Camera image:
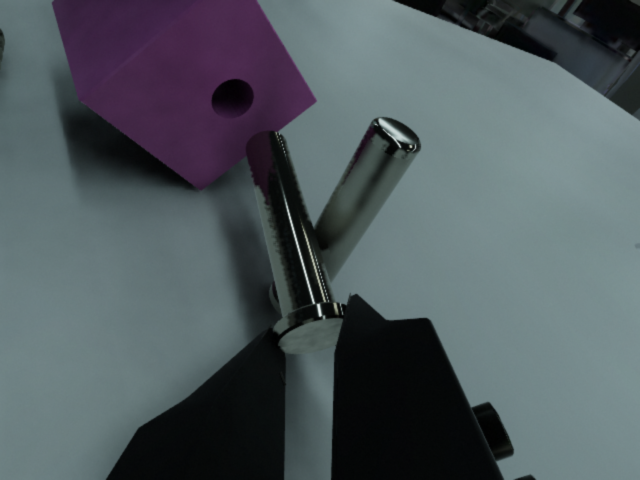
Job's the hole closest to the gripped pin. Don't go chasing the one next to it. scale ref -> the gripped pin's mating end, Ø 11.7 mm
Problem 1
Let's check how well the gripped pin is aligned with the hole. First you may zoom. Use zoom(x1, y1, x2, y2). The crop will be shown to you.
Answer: zoom(160, 30, 440, 310)
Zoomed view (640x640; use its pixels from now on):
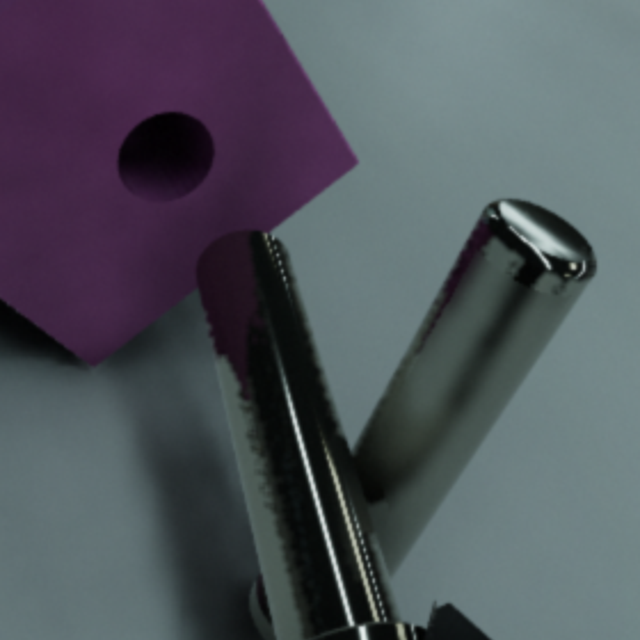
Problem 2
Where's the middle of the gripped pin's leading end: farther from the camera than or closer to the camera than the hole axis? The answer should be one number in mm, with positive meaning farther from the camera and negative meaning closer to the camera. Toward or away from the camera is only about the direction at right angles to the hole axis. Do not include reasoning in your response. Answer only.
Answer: 7.7
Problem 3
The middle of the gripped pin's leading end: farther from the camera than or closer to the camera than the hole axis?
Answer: Farther
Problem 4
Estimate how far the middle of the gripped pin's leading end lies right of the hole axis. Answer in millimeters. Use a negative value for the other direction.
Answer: 1.0
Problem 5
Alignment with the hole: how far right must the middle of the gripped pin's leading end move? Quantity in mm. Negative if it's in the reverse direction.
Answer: -1.0
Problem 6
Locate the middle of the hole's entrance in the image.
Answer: (166, 158)
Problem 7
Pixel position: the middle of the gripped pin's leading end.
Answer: (242, 262)
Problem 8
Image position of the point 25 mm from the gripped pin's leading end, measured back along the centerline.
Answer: (283, 417)
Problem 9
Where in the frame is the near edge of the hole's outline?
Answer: (142, 120)
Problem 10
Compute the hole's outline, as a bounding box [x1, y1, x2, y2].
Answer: [117, 111, 213, 202]
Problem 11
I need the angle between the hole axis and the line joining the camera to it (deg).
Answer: 37
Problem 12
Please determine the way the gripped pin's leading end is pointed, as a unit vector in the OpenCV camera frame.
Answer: [-0.25, -0.79, 0.56]
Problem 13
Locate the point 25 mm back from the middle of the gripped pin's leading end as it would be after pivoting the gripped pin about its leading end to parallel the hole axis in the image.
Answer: (330, 402)
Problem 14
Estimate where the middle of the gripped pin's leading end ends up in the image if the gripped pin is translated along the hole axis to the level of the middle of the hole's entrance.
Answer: (200, 197)
